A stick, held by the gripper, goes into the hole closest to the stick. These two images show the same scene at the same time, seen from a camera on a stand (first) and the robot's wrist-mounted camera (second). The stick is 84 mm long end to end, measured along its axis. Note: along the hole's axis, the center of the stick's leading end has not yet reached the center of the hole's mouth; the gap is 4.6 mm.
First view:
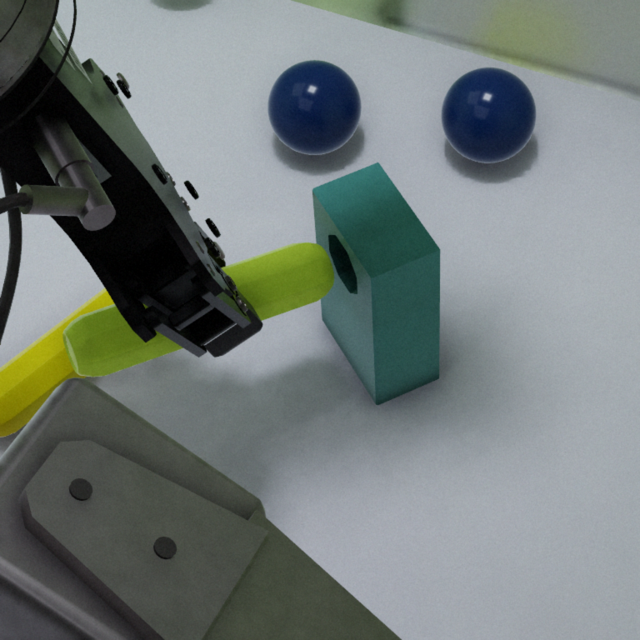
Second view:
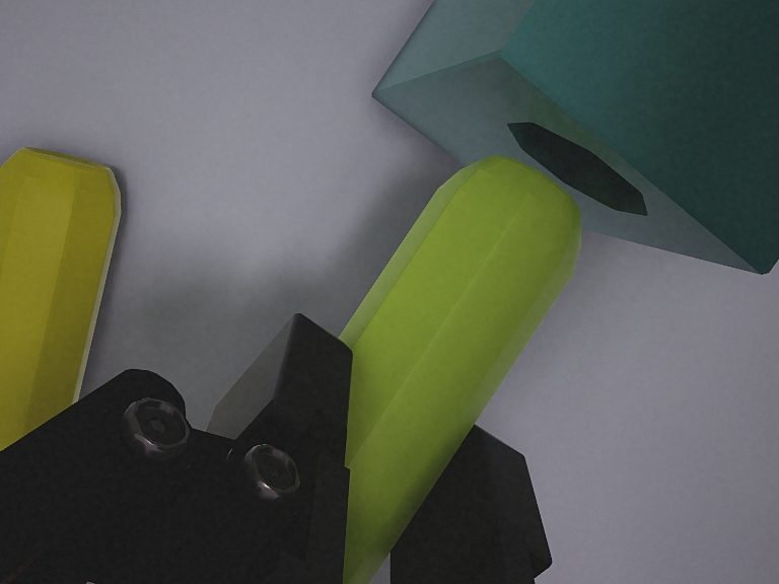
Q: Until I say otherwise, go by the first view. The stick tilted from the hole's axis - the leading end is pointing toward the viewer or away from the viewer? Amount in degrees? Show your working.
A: If it were straight, the stick would be seen about 76° from end-on
It's seen about 72° from end-on
Its rear end leans 76 - 72 = 4° toward the viewer, so its leading end points away from the viewer
=> away, 4 degrees
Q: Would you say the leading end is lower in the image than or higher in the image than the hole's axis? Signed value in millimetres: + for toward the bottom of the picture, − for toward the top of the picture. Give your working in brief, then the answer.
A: Leading end at [325, 265], hole at [342, 264]
Gap along the axis ≈ 4.6 mm
Pushed straight in, it lands at [338, 259]
Its miss has a component of 5.9 px toward the top of the picture
Scale that way ≈ 3.21 px/mm
Offset = 5.9 / 3.21 = 1.8 mm
=> -1.8
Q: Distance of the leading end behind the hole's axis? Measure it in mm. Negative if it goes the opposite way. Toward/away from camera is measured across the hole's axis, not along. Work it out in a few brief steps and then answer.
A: The first view: leading end at [325, 265], hole at [342, 264]
The second view: leading end at [534, 185], hole at [576, 169]
Let g be the gap along the axis, d the offset away from the first view's camera, and s the offset downward in the first view
s ≈ -1.8 mm
In the first view it looks 5.2 mm out along the axis: 0.97 g + 0.26 d = 5.2
In the second view it looks -3.1 mm across the axis (right is positive): -0.87 d + 0.49 s = -3.1
Solving: g = 4.7 mm, d = 2.5 mm
=> 2.5
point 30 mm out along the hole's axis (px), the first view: [255, 300]
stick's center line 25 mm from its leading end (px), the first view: [252, 290]
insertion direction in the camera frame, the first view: [0.90, -0.38, 0.24]
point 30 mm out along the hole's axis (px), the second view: [440, 364]
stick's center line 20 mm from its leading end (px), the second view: [447, 317]
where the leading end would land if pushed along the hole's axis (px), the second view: [555, 155]
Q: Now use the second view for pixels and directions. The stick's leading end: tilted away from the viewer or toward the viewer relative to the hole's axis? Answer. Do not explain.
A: away
